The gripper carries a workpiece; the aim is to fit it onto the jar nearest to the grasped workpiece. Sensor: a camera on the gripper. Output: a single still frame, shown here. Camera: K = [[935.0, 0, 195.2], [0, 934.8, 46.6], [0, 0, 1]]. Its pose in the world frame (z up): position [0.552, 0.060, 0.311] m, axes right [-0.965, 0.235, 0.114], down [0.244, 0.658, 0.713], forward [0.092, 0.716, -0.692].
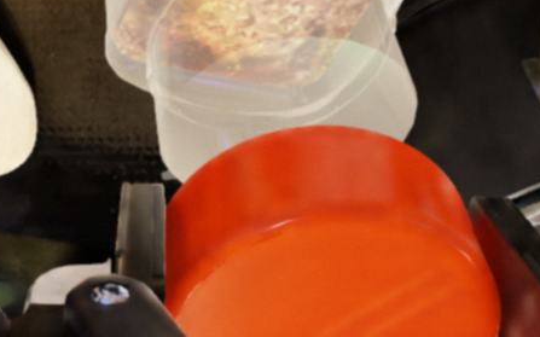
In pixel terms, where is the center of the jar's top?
[288, 129]

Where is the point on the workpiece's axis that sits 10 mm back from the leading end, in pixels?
[318, 296]

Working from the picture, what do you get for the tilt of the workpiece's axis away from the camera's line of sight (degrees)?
41.1

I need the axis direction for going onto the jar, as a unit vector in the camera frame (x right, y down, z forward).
[-0.11, -0.71, 0.69]

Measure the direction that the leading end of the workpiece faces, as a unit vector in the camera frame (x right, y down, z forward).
[-0.03, -0.46, 0.89]

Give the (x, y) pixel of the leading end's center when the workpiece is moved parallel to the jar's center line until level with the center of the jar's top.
[285, 146]

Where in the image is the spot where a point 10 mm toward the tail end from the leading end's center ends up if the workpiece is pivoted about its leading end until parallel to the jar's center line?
[322, 307]

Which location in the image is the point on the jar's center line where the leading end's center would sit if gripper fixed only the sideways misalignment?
[314, 241]

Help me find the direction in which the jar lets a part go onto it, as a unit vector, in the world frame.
[0.00, 0.00, -1.00]

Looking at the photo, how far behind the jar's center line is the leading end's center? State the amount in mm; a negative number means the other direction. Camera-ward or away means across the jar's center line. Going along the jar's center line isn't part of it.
5.2

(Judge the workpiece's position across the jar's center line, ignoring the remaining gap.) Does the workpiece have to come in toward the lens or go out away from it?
in

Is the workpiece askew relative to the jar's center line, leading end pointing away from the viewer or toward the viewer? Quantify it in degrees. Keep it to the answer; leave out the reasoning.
18.8 degrees away

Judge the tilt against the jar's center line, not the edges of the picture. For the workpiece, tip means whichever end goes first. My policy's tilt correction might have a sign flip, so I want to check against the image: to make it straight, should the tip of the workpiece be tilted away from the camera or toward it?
The tip should be tilted toward the camera.

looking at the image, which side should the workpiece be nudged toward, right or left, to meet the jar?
right

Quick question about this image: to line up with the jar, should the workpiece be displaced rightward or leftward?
It should be displaced rightward.
